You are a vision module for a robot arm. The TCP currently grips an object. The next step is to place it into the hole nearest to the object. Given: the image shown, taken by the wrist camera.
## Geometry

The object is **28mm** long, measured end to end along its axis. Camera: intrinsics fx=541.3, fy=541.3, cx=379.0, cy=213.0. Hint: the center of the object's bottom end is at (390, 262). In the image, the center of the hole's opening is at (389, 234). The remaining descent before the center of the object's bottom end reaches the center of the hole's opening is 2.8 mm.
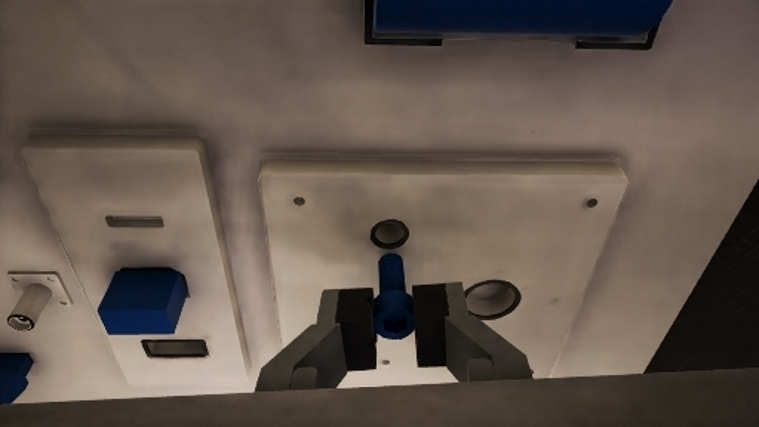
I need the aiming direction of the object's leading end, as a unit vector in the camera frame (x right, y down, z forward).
[-0.02, -0.55, 0.83]
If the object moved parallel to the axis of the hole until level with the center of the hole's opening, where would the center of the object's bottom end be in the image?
(390, 256)
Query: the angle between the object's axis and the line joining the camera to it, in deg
38.7
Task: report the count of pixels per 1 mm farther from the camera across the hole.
2.3
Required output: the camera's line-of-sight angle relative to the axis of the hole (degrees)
42.2
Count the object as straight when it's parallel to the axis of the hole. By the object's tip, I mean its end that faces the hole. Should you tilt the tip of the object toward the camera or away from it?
toward
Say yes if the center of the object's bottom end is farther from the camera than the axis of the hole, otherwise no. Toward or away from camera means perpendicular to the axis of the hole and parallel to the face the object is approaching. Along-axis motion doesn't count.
yes
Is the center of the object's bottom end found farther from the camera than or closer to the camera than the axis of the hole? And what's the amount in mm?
9.8 mm farther
